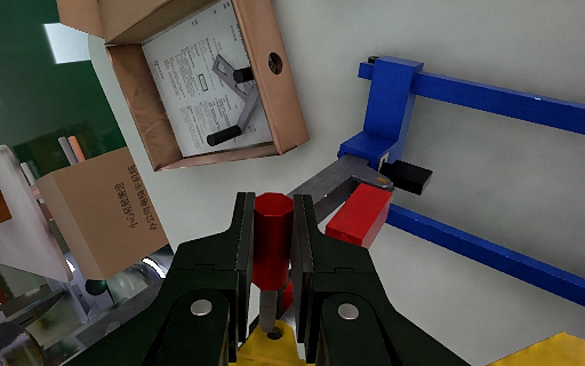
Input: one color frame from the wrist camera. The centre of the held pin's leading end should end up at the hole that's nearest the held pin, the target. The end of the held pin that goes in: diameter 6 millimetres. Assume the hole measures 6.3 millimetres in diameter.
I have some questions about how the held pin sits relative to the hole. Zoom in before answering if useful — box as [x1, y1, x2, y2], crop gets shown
[200, 226, 340, 366]
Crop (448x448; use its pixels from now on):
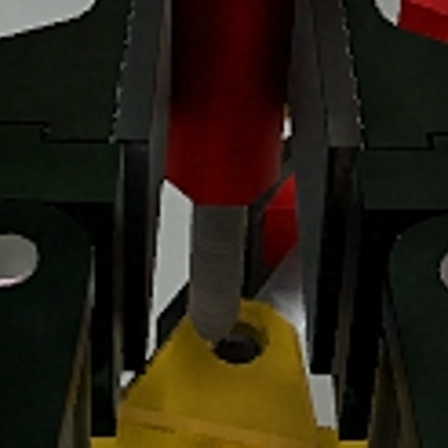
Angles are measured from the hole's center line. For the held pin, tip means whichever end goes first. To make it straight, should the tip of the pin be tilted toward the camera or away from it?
The tip should be tilted 3° toward the camera.
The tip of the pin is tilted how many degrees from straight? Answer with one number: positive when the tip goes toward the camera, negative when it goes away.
-3°
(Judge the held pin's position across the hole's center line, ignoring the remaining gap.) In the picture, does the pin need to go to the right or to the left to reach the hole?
It needs to go to the right.
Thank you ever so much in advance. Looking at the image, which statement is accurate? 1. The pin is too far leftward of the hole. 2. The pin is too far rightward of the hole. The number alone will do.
1
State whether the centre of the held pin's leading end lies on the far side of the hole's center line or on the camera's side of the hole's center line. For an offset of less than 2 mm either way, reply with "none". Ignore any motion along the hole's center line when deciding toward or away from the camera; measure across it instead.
Camera's side
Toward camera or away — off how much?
7.5 mm toward the camera.
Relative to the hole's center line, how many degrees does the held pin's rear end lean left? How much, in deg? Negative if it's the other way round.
1
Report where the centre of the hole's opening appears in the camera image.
(237, 339)
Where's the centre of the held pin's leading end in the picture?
(213, 324)
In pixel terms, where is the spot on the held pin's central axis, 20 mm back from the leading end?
(219, 203)
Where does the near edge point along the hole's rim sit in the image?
(235, 361)
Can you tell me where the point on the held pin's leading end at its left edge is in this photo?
(190, 323)
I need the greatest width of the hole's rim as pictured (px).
52
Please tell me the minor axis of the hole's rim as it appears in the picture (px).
43
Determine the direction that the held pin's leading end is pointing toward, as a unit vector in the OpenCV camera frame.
[-0.07, 0.85, 0.53]
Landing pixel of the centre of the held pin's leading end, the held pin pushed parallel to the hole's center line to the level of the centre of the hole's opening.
(208, 389)
